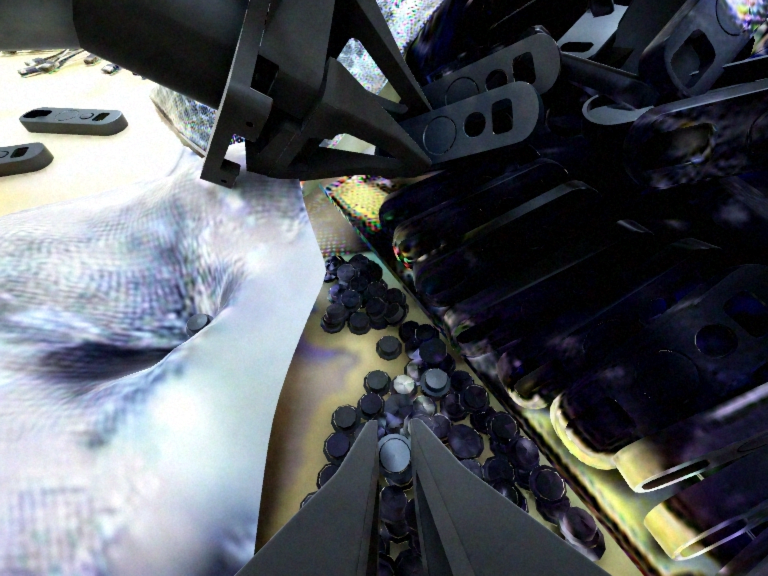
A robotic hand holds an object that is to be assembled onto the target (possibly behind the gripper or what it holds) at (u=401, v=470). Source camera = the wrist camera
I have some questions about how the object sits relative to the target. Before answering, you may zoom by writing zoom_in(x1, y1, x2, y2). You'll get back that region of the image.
zoom_in(350, 420, 450, 520)
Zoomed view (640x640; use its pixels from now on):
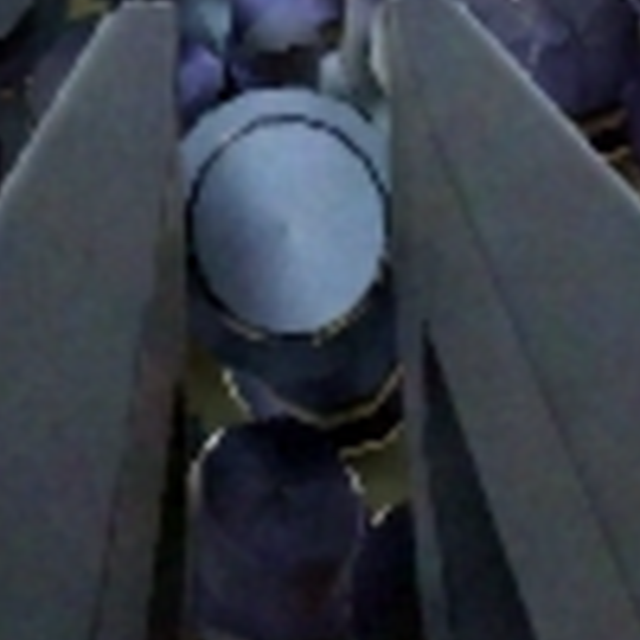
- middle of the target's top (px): (327, 321)
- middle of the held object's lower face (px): (285, 232)
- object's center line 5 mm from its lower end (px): (288, 225)
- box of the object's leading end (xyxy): [154, 91, 415, 381]
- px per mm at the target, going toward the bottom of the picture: 18.5
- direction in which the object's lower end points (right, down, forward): [-0.01, 0.48, 0.88]
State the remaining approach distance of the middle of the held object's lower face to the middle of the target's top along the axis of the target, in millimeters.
Can't tell exactly from nearly end-on: probably 19 to 35 mm. A side view would help.
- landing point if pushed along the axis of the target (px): (282, 353)
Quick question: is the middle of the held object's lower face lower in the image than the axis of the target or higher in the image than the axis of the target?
lower
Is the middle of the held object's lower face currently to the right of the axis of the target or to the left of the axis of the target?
left
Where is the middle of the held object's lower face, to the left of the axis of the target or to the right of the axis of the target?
left
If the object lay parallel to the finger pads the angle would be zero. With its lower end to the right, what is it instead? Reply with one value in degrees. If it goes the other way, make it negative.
-1
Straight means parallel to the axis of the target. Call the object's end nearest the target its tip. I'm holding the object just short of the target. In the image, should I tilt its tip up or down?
Down
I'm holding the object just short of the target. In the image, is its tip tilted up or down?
Up
